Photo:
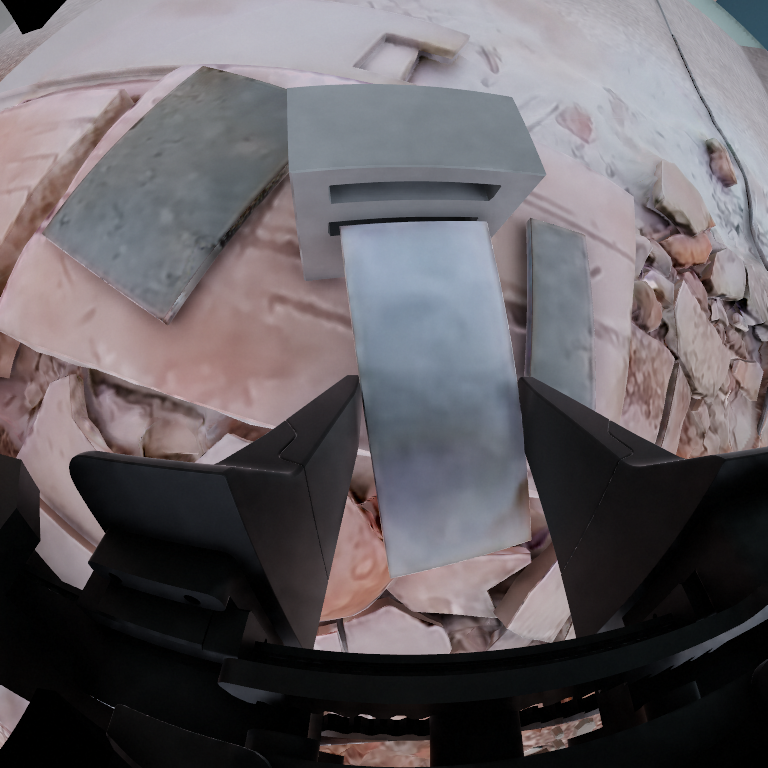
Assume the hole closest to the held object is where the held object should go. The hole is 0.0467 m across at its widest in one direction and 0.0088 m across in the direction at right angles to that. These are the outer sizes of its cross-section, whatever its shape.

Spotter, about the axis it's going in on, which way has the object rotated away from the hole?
Counterclockwise

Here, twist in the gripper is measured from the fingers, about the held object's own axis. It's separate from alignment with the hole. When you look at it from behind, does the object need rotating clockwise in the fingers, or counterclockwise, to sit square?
counterclockwise

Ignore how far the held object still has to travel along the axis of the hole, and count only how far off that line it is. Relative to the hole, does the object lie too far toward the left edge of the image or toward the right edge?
It lies too far toward the right edge.

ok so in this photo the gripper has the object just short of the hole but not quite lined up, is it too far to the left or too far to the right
too far to the right
